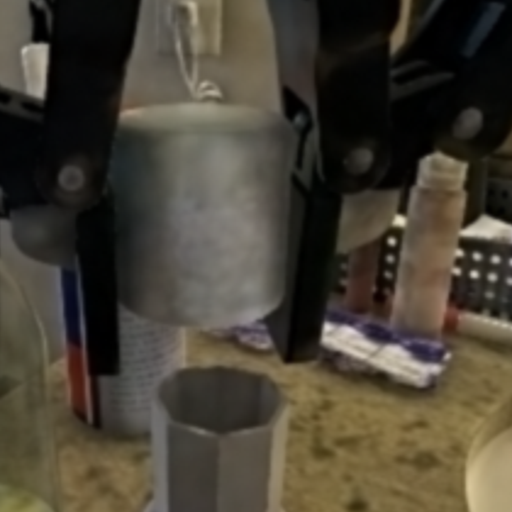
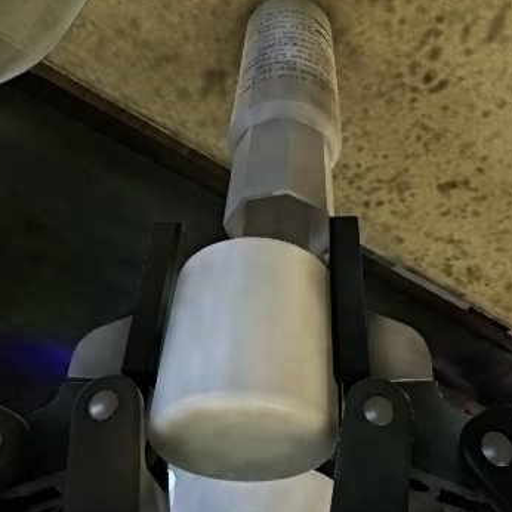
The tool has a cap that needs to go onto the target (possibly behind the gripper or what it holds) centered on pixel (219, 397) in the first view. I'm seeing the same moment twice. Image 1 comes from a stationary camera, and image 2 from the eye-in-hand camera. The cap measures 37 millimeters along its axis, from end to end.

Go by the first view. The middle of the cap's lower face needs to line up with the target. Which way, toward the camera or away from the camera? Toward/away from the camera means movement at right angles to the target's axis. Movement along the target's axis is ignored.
toward
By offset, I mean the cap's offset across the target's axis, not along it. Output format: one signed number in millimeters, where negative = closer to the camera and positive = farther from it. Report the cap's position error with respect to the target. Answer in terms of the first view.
4.8
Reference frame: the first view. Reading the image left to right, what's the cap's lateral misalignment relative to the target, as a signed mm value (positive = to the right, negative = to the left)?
-5.2 mm
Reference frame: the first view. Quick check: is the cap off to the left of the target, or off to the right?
It's off to the left.
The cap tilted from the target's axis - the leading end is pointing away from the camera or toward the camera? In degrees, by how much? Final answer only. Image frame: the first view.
away, 0.7 degrees
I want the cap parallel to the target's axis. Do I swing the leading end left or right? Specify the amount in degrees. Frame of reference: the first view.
right, 0.8 degrees
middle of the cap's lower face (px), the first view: [197, 294]
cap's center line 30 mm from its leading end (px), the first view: [201, 151]
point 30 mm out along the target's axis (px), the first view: [223, 269]
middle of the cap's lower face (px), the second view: [257, 284]
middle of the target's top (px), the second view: [279, 231]
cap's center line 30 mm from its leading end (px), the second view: [248, 413]
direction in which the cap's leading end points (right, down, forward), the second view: [0.01, -0.64, 0.77]
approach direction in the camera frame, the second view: [0.03, -0.62, 0.78]
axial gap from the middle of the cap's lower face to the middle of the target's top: 22.2 mm
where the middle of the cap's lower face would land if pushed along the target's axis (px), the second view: [262, 216]
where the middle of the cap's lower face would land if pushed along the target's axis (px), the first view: [196, 384]
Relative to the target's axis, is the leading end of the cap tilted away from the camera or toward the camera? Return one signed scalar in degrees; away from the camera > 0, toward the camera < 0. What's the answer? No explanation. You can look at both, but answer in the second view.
-0.8
